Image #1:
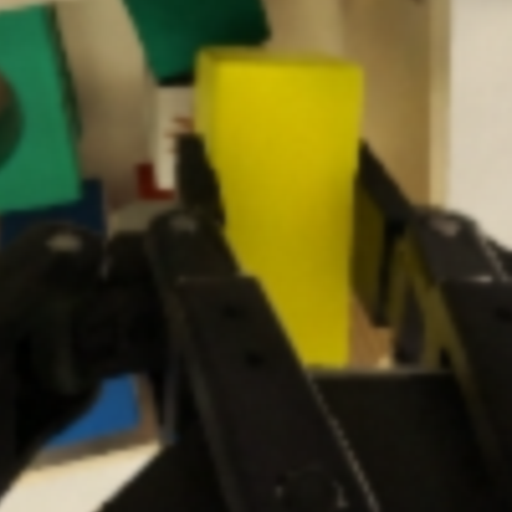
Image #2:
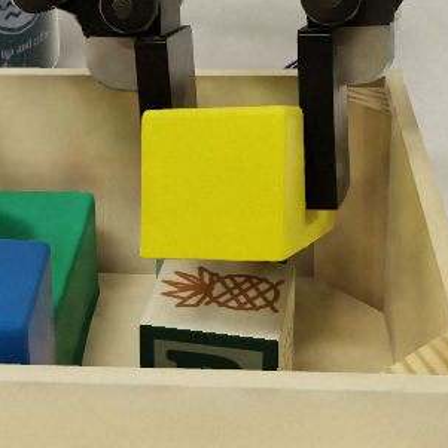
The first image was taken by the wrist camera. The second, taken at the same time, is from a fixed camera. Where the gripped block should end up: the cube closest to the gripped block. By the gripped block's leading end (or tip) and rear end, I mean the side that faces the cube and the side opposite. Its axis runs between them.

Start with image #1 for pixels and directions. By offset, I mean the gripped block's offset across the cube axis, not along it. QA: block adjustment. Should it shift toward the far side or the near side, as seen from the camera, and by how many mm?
Near side, 3.7 mm
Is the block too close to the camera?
No.
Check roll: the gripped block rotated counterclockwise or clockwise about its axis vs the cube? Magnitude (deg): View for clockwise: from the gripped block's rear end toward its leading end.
3 degrees clockwise
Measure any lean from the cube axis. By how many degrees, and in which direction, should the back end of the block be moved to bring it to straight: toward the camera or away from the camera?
24°, away from the camera
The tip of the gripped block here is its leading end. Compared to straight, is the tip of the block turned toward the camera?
No
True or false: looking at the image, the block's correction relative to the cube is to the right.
False
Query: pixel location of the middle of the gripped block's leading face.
[256, 178]
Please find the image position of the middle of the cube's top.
[219, 136]
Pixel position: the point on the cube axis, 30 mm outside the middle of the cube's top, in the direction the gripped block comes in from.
[246, 220]
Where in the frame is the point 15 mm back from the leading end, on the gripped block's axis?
[266, 197]
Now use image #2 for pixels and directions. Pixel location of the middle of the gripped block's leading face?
[245, 243]
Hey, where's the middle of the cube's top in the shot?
[219, 292]
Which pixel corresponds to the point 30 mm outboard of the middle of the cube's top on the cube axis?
[218, 171]
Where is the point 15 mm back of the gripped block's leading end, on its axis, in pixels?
[243, 172]
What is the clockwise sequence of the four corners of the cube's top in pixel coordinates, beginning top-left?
[166, 249], [298, 262], [280, 340], [134, 323]
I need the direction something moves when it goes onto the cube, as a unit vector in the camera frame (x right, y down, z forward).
[0.04, 0.92, 0.40]
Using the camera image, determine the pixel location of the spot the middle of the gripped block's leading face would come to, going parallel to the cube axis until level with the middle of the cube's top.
[245, 299]
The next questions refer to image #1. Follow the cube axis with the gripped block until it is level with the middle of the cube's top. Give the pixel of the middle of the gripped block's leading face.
[242, 141]
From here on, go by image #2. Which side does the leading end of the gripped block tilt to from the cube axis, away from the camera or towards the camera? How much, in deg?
24 degrees towards
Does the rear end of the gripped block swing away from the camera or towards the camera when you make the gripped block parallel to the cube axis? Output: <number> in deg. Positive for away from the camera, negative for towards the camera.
-24
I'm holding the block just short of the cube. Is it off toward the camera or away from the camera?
It's off toward the camera.
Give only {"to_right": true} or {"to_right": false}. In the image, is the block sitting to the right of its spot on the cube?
{"to_right": true}
